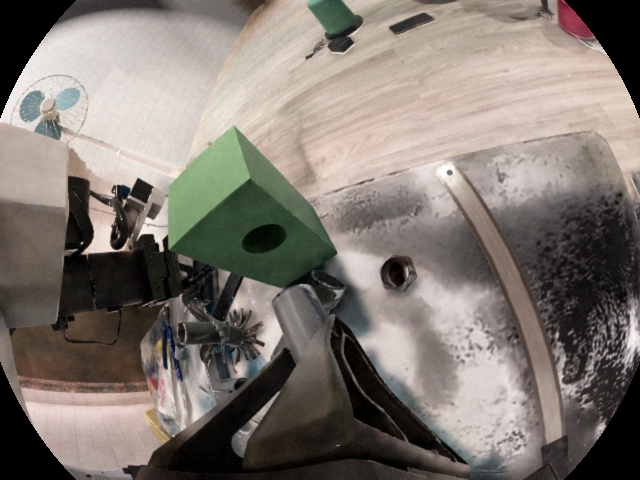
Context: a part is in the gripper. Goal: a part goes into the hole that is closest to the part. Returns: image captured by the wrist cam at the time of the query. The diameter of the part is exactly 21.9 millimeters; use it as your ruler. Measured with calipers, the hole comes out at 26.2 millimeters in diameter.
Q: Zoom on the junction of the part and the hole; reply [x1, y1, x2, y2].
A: [200, 180, 400, 380]
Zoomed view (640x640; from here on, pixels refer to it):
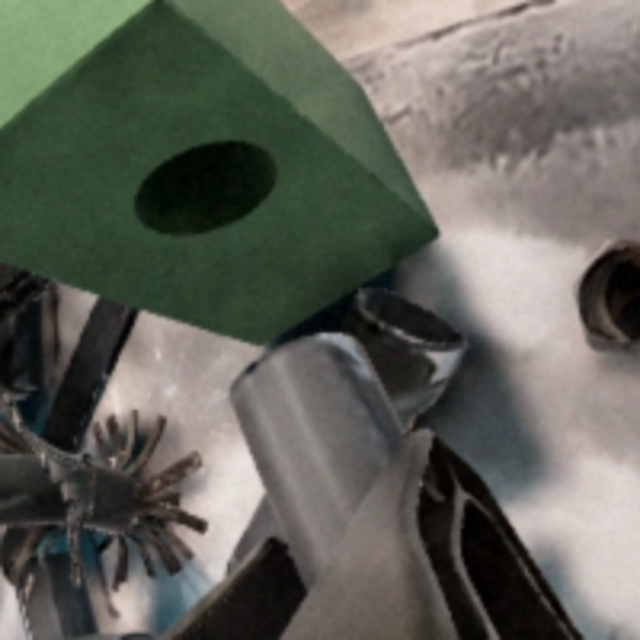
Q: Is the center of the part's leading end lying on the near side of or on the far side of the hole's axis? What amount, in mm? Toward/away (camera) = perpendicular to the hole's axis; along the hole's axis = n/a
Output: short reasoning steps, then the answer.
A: Leading end at [294, 370], hole at [207, 191]
Gap along the axis ≈ 36.1 mm
Pushed straight in, it lands at [224, 187]
Its miss has a component of 2.2 px to the far side
Scale that way ≈ 3.2 px/mm
Offset = 2.2 / 3.2 = 0.7 mm
Answer: 0.7 mm to the far side
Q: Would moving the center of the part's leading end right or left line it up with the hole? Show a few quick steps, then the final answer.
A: Leading end at [294, 370], hole at [207, 191]
Gap along the axis ≈ 36.1 mm
Pushed straight in, it lands at [224, 187]
Its miss has a component of 17.3 px right
Scale that way ≈ 5.67 px/mm
Offset = 17.3 / 5.67 = 3.1 mm
Answer: left
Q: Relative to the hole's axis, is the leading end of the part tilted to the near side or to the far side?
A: far side
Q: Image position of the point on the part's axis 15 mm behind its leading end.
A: [331, 454]
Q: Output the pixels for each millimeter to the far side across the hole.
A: 3.2
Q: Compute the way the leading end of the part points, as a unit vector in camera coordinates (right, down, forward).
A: [-0.41, -0.70, 0.58]
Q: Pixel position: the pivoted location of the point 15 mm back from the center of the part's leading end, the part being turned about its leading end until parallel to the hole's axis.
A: [331, 458]
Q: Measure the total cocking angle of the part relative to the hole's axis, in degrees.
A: 8
